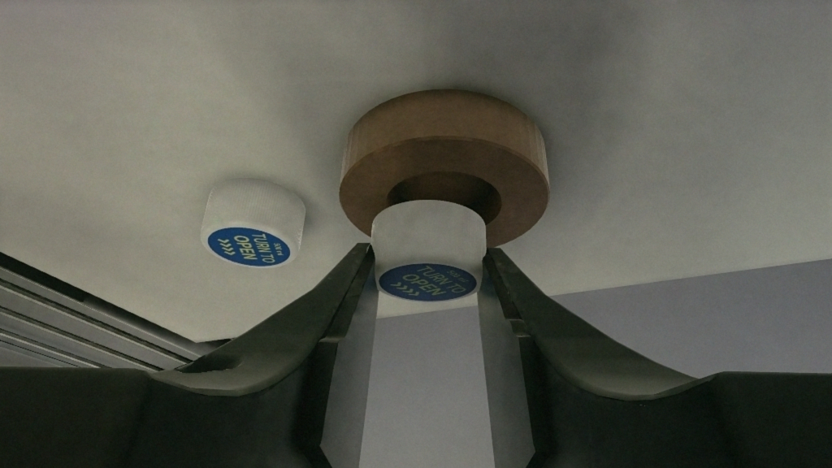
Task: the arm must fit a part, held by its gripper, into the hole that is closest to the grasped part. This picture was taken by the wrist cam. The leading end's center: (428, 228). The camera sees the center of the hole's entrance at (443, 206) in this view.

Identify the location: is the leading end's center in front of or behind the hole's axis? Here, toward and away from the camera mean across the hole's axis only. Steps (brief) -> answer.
Leading end at (428, 228), hole at (443, 206)
Gap along the axis ≈ 5.8 mm
Pushed straight in, it lands at (428, 210)
Its miss has a component of 4.4 px away from the viewer
Scale that way ≈ 2.02 px/mm
Offset = 4.4 / 2.02 = 2.2 mm
So: behind
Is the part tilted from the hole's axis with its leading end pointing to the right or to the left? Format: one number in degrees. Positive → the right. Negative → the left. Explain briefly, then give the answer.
Leading end at (428, 228)
10 mm back along its center line: (428, 262)
If it were straight, that would be at (428, 261)
The difference has a component of 0.0 px to the right
At about 3.87 px/mm, that's 0.0 / 3.87 = 0.0 mm
Its back end leans asin(0.0 / 10) = 0° that way
So: 0
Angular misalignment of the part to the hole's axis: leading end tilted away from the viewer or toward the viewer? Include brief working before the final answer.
If it were straight, the part would be seen about 59° from end-on
It's seen about 62° from end-on
Its back end leans 62 - 59 = 3° away from the viewer, so its leading end points toward the viewer
So: toward
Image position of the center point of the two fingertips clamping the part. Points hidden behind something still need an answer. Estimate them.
(427, 240)
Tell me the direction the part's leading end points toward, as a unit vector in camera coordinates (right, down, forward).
[0.03, -0.89, 0.46]
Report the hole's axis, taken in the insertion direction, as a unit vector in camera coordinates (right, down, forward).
[0.03, -0.86, 0.51]
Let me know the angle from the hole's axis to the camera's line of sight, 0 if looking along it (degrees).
57 degrees
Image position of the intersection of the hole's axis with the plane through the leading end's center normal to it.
(443, 224)
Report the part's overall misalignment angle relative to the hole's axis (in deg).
3 degrees
